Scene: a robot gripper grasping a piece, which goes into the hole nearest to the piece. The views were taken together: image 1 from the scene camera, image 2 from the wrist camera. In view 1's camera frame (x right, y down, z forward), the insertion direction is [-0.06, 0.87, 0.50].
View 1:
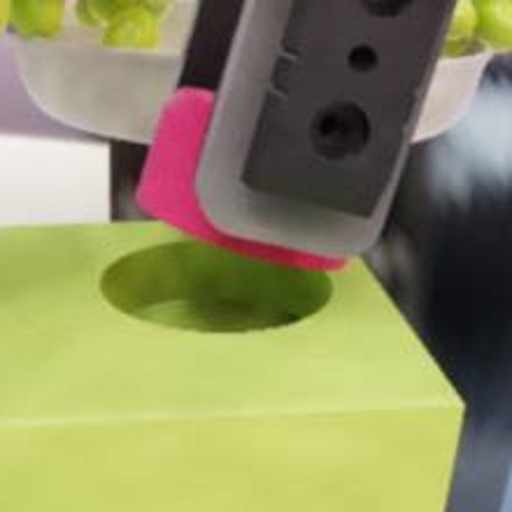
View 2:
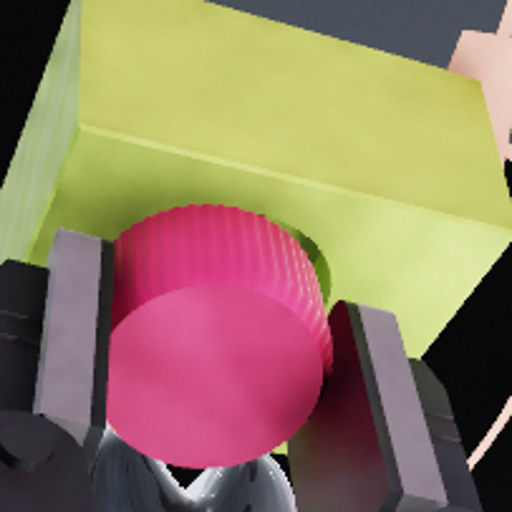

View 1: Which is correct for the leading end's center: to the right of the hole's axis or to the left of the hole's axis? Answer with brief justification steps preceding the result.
Leading end at (241, 227), hole at (216, 280)
Gap along the axis ≈ 6.5 mm
Pushed straight in, it lands at (239, 271)
Its miss has a component of 23.2 px to the right
Scale that way ≈ 7.25 px/mm
Offset = 23.2 / 7.25 = 3.2 mm
Final answer: right

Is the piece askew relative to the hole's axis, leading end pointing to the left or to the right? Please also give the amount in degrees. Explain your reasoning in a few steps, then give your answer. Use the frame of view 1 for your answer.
Leading end at (241, 227)
10 mm back along its center line: (264, 159)
If it were straight, that would be at (245, 157)
The difference has a component of 19.6 px to the right
At about 7.48 px/mm, that's 19.6 / 7.48 = 2.6 mm
Its back end leans asin(2.6 / 10) = 15° that way, so its leading end points to the left
Final answer: 15° left

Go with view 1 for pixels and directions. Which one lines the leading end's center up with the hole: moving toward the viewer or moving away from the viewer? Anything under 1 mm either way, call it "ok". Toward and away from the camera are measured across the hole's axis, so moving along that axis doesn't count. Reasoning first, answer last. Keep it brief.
View 1: leading end at (241, 227), hole at (216, 280)
View 2: leading end at (202, 306), hole at (214, 291)
Let g be the gap along the axis, d the offset away from view 1's camera, and s the offset to the right in view 1
s ≈ 3.2 mm
In view 1 it looks 7.4 mm out along the axis: 0.92 g + 0.39 d - 0.01 s = 7.4
In view 2 it looks -1.6 mm across the axis (right is positive): -0.85 d + 0.52 s = -1.6
Solving: g = 6.5 mm, d = 3.8 mm
Final answer: toward

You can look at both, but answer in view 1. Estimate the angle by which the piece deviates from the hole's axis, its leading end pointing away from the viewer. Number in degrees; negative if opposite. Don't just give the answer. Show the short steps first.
If it were straight, the piece would be seen about 70° from end-on
It's seen about 78° from end-on
Its back end leans 78 - 70 = 8° away from the viewer, so its leading end points toward the viewer
Final answer: -8
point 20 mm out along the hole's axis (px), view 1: (221, 137)
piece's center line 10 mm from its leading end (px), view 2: (207, 351)
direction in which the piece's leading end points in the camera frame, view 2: [-0.09, -0.54, 0.84]
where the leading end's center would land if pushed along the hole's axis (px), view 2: (200, 268)

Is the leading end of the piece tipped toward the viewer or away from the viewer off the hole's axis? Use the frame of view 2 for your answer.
away

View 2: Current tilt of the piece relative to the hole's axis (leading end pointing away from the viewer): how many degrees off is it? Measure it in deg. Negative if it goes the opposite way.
+17
